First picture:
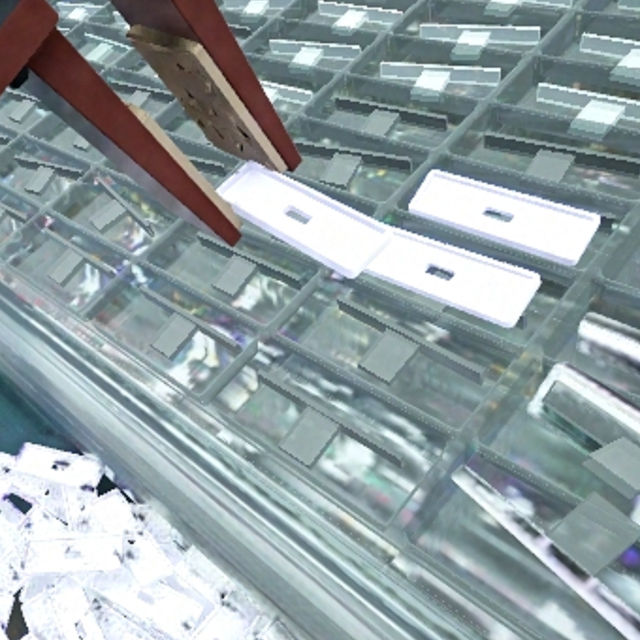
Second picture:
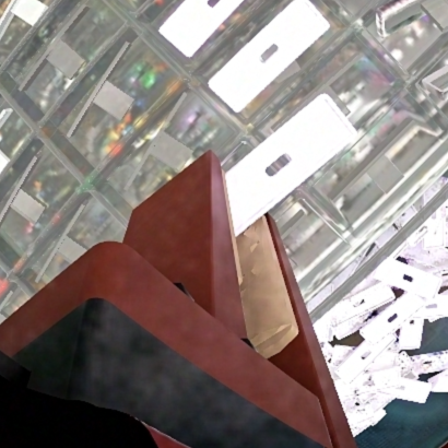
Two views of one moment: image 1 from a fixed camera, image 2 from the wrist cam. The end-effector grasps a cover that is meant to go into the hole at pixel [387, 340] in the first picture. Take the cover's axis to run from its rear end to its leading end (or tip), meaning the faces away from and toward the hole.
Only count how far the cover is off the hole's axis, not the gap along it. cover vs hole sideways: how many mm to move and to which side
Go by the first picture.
15.0 mm, right
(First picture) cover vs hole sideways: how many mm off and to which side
15.0 mm, left
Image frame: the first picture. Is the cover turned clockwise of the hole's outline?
Yes.
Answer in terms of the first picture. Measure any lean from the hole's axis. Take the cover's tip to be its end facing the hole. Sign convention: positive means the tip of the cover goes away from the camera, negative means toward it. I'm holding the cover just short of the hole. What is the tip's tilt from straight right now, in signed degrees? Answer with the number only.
5
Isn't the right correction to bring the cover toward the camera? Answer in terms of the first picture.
Yes
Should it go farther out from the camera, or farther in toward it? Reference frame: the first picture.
Farther in toward the camera, 13.1 mm.
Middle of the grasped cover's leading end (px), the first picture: (297, 219)
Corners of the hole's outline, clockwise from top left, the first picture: (331, 269), (520, 351), (459, 430), (274, 330)
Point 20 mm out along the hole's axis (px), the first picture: (386, 276)
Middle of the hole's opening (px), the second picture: (330, 106)
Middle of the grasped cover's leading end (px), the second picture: (277, 164)
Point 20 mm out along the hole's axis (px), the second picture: (342, 105)
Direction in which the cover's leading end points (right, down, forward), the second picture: [-0.08, -0.16, 0.98]
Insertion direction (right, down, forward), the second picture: [0.01, -0.15, 0.99]
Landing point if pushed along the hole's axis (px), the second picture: (276, 154)
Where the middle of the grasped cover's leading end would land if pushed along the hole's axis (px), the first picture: (309, 297)
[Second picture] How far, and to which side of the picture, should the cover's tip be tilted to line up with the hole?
5° to the right
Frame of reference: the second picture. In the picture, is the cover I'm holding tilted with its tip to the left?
Yes
